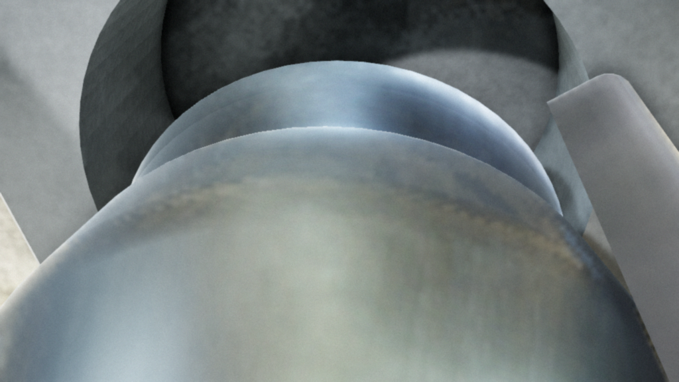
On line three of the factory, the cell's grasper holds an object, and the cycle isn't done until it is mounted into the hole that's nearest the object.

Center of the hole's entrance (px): (332, 176)
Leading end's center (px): (341, 269)
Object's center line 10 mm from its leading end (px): (336, 331)
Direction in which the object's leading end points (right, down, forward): [0.05, -0.49, 0.87]
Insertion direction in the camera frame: [0.10, -0.50, 0.86]
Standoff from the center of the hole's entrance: 3 mm
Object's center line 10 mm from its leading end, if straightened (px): (330, 331)
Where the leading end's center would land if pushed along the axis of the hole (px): (343, 255)
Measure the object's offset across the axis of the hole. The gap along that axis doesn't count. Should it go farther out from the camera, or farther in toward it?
Farther in toward the camera, 9 mm.
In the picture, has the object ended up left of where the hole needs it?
No
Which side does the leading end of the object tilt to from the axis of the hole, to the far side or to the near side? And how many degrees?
1° to the far side
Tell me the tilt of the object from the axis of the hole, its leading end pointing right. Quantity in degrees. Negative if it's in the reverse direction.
-3
